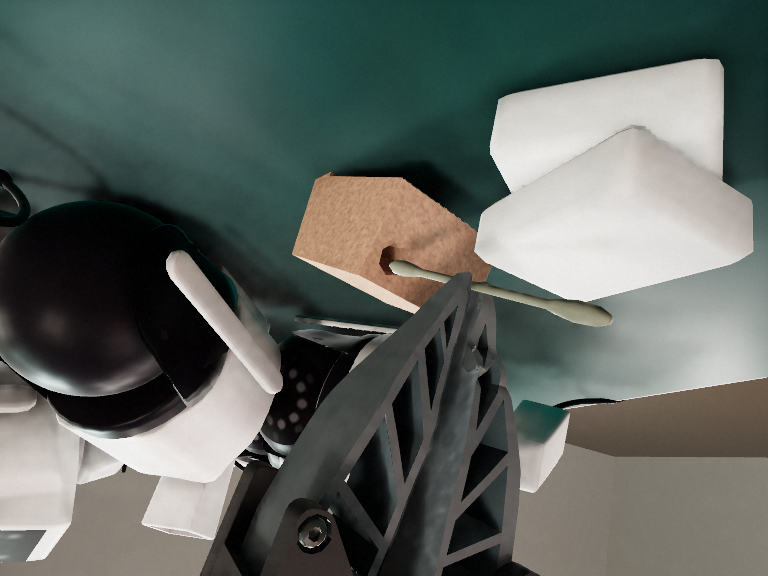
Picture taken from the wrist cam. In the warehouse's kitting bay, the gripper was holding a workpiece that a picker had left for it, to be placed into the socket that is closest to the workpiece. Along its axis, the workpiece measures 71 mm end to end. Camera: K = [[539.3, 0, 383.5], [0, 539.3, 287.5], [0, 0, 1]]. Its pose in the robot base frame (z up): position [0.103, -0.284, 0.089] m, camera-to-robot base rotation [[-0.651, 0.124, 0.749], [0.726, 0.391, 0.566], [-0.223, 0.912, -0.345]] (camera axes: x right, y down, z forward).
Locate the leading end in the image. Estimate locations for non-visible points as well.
(392, 265)

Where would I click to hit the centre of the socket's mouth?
(393, 259)

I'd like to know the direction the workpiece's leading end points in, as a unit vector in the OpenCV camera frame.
[-0.55, -0.18, 0.82]

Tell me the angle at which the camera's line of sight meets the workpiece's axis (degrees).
35°

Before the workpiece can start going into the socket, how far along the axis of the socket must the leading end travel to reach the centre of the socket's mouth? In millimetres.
8.4 mm

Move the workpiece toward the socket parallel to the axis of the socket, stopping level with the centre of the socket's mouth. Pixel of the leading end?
(376, 261)

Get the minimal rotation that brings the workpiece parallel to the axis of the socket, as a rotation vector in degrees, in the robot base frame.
[0, 0, 0]

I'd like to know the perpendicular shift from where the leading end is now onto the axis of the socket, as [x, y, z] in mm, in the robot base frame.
[-1.0, 5.2, -2.8]

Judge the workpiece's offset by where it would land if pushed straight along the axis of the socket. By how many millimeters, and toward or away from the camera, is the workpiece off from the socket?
5.8 mm toward the camera.

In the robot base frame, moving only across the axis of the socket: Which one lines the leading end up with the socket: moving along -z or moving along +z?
-z
